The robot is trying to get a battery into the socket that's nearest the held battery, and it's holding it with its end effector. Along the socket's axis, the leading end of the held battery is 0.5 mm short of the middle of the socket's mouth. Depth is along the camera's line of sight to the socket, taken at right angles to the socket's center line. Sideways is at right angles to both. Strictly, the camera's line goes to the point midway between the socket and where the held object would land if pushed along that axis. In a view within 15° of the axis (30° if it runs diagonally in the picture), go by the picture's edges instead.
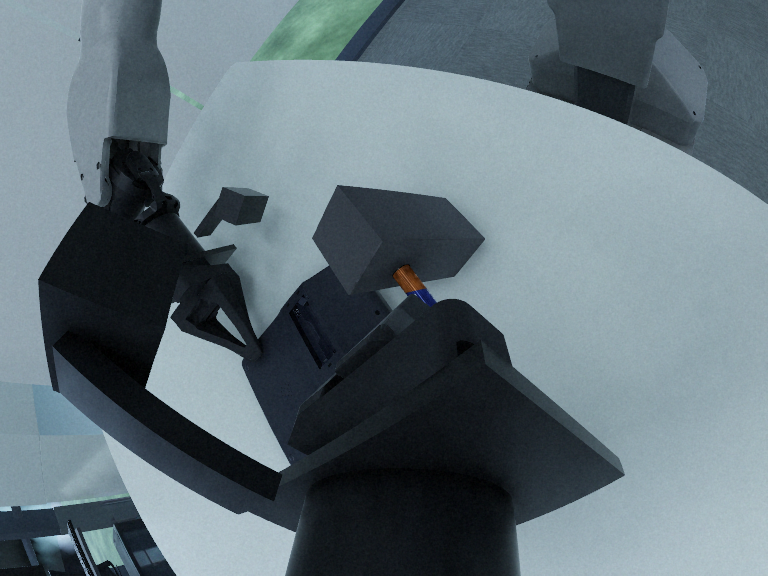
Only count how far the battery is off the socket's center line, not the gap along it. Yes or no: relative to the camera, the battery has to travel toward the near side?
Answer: No

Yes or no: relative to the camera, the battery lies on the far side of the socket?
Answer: No

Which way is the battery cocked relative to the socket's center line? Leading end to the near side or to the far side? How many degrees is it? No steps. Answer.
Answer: 10 degrees to the near side

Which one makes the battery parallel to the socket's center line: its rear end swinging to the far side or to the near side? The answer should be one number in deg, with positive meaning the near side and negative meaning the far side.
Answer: 10
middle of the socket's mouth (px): (401, 271)
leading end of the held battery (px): (399, 268)
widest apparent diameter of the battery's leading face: 20 px
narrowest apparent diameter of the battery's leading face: 5 px
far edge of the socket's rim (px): (404, 275)
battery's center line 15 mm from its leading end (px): (416, 291)
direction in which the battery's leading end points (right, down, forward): [-0.58, -0.78, 0.24]
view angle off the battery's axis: 75 degrees
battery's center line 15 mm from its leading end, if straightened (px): (415, 290)
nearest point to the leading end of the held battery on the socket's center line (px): (401, 272)
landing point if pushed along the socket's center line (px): (398, 268)
